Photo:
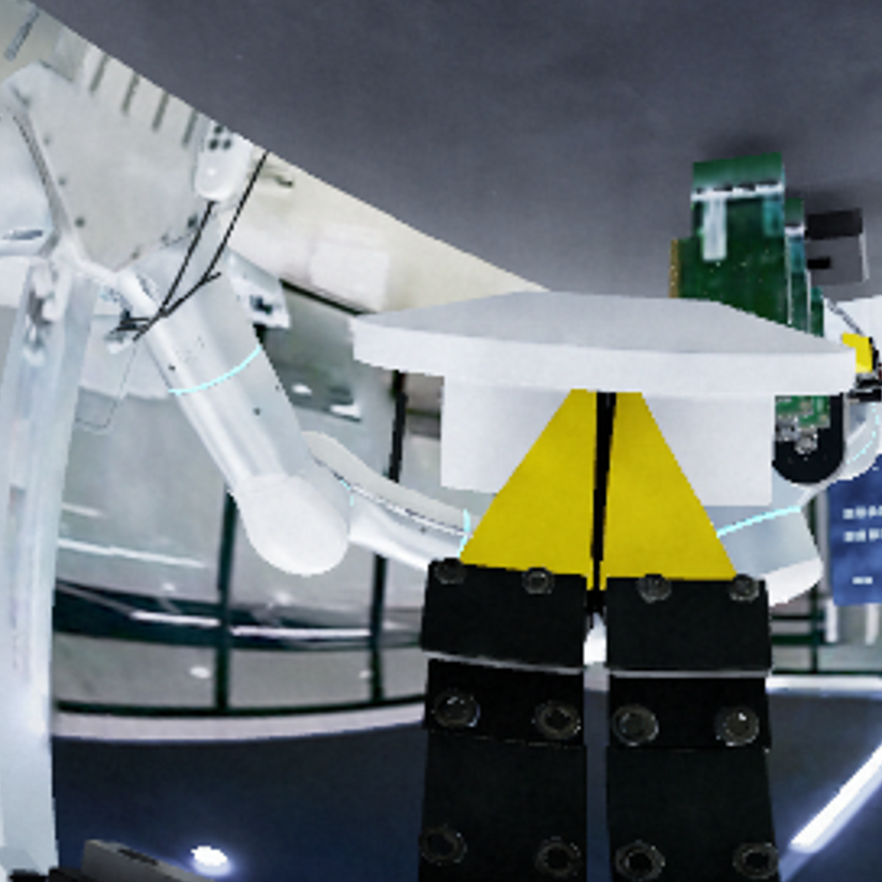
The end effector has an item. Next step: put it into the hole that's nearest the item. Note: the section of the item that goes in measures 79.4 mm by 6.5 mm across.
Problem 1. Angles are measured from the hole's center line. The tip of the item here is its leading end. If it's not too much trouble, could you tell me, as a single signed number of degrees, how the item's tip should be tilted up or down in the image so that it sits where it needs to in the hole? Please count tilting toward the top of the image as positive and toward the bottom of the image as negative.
+4°

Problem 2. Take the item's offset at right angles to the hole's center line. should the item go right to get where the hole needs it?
yes

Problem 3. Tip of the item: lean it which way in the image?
Right

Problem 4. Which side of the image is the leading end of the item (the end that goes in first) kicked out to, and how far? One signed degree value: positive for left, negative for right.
20°

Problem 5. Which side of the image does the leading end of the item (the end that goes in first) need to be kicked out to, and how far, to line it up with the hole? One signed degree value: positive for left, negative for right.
-20°

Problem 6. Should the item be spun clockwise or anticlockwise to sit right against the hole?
anticlockwise

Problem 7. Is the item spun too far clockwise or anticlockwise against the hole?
clockwise
